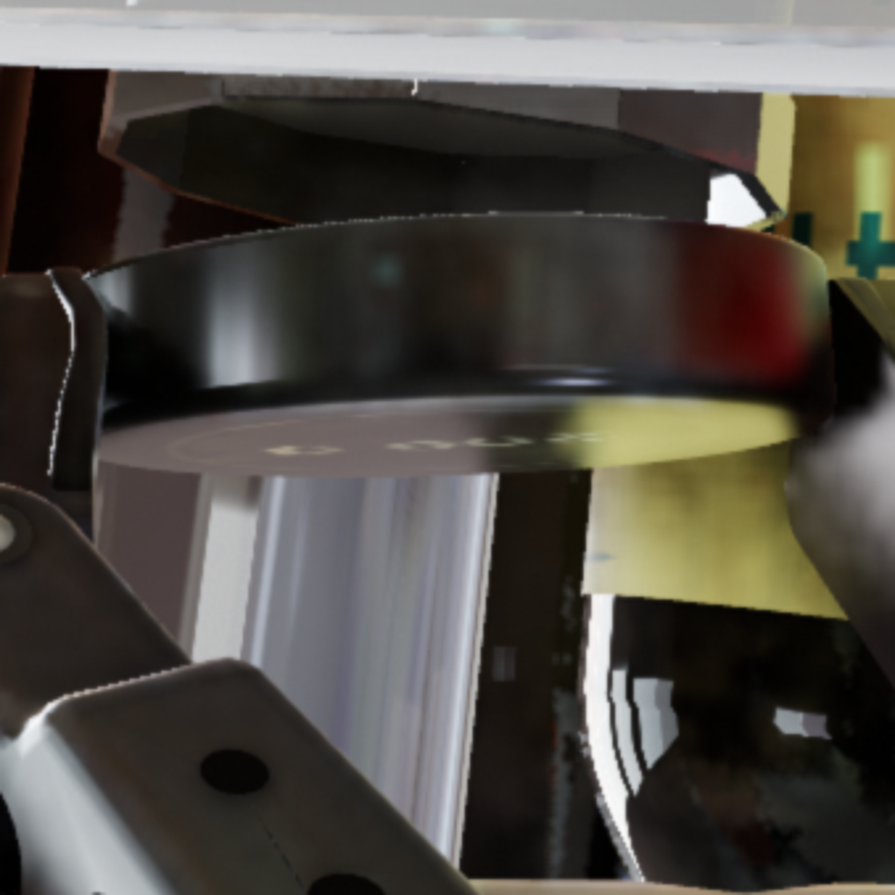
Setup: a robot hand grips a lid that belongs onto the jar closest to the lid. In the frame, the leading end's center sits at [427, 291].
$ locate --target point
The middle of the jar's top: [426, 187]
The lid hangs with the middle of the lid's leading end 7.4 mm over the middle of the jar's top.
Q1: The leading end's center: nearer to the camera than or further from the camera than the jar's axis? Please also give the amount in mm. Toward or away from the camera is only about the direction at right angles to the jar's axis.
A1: 4.3 mm further

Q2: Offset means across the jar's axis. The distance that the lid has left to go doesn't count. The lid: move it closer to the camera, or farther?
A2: Closer

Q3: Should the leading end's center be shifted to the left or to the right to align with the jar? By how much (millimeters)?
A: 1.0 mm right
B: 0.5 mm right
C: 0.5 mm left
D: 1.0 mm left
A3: D

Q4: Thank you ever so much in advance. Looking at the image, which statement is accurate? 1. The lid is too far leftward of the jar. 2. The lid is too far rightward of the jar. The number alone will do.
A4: 2

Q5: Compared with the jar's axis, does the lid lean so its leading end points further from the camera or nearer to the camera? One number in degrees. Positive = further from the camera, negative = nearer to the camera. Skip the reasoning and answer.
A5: 1.1

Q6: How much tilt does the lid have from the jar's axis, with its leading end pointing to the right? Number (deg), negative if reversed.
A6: -10.0

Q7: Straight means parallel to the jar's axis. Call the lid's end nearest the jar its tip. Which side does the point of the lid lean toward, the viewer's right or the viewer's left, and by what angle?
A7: The viewer's left, 10.0°
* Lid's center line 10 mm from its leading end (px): [435, 418]
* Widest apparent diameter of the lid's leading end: 769 px
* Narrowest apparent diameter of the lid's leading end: 133 px
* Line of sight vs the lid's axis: 80.0°
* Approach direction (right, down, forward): [0.16, -0.97, 0.19]
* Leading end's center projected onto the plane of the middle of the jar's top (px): [438, 199]
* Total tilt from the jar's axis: 10.1°
